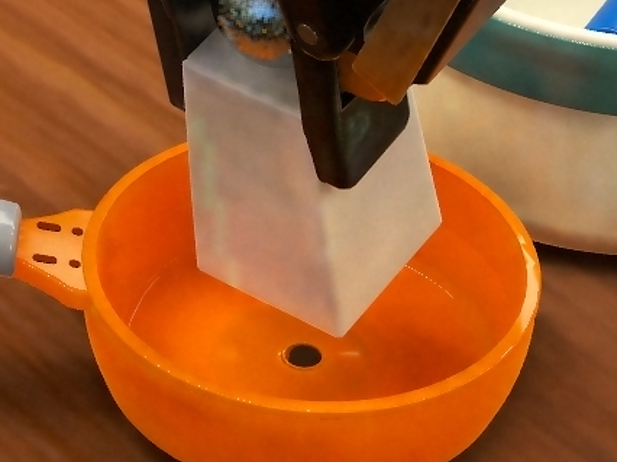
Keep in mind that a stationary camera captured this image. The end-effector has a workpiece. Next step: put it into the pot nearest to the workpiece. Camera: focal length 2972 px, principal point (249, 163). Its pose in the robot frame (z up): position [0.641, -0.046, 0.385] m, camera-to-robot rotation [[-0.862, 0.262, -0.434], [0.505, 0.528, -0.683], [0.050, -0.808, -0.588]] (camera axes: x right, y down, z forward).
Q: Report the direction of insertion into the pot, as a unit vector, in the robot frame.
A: [0.00, 0.00, -1.00]
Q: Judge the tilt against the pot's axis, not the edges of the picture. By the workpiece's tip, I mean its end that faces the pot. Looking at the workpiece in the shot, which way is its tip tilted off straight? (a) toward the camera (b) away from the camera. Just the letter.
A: b
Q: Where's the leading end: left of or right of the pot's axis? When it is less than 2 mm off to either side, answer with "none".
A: none
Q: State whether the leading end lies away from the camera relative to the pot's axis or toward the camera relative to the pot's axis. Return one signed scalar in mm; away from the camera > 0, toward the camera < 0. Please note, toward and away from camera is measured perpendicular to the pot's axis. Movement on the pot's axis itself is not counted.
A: -1.6
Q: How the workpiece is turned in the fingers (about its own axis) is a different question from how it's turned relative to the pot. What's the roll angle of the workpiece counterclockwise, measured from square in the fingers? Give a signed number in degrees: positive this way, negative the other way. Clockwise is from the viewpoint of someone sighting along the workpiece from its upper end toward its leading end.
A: 1
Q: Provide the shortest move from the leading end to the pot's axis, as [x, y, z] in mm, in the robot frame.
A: [0.4, -2.2, 0.0]
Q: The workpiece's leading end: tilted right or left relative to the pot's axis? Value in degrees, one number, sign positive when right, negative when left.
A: 9
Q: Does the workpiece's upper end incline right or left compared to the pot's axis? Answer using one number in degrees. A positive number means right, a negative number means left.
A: -9
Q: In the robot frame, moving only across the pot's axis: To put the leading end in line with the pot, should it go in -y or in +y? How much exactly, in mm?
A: -y, 2.2 mm
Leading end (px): (320, 247)
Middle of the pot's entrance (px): (311, 260)
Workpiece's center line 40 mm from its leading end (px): (299, 103)
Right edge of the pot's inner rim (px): (527, 278)
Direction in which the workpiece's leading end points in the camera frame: [0.12, 0.68, 0.72]
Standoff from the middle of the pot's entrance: 4.7 mm
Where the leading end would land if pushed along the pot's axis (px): (319, 266)
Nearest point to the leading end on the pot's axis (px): (313, 241)
